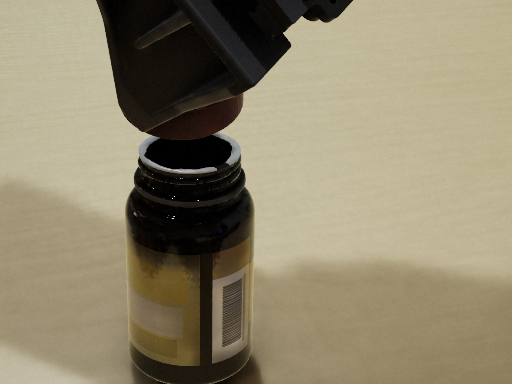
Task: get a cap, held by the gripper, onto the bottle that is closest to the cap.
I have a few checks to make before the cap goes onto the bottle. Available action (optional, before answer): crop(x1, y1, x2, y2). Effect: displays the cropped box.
crop(20, 0, 300, 280)
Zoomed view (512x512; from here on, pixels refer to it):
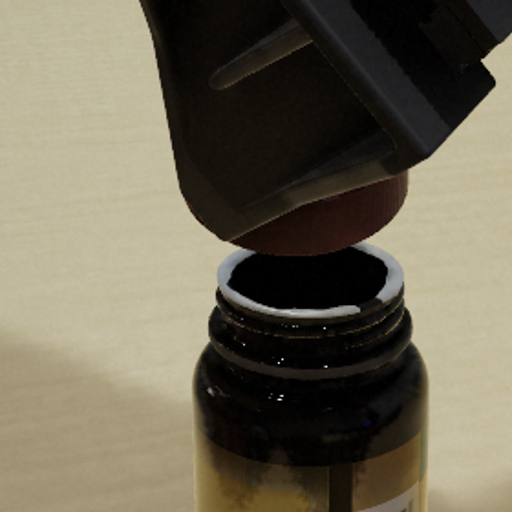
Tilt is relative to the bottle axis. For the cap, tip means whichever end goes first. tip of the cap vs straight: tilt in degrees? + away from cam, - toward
+17°
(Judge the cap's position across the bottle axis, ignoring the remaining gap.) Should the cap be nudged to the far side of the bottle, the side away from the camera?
Yes
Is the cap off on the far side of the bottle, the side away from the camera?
No
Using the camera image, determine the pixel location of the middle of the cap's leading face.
[295, 180]
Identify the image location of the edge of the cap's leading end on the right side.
[408, 179]
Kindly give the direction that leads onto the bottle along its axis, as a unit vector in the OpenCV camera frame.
[-0.02, 0.88, 0.47]
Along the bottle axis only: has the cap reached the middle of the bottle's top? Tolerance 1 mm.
No
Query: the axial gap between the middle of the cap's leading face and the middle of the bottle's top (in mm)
27.3 mm
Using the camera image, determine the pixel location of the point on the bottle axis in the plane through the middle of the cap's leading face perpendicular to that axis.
[309, 141]
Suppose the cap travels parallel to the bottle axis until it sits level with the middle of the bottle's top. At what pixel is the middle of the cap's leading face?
[296, 316]
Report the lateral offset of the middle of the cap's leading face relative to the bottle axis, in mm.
18.8 mm
